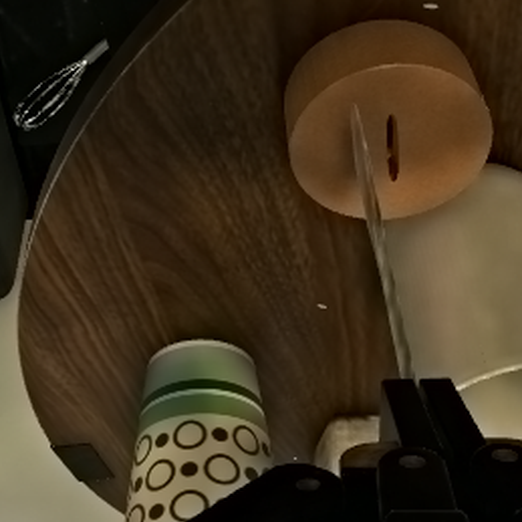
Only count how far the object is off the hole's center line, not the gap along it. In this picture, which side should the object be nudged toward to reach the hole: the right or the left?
It should be nudged toward the right.
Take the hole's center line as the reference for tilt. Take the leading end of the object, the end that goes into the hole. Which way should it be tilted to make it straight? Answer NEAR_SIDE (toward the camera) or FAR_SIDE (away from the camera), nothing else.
NEAR_SIDE
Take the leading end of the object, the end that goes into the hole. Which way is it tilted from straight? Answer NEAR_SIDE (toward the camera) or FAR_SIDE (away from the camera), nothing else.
FAR_SIDE
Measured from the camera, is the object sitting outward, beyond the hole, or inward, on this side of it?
Inward
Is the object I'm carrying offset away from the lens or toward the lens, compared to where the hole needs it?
It's offset toward the lens.
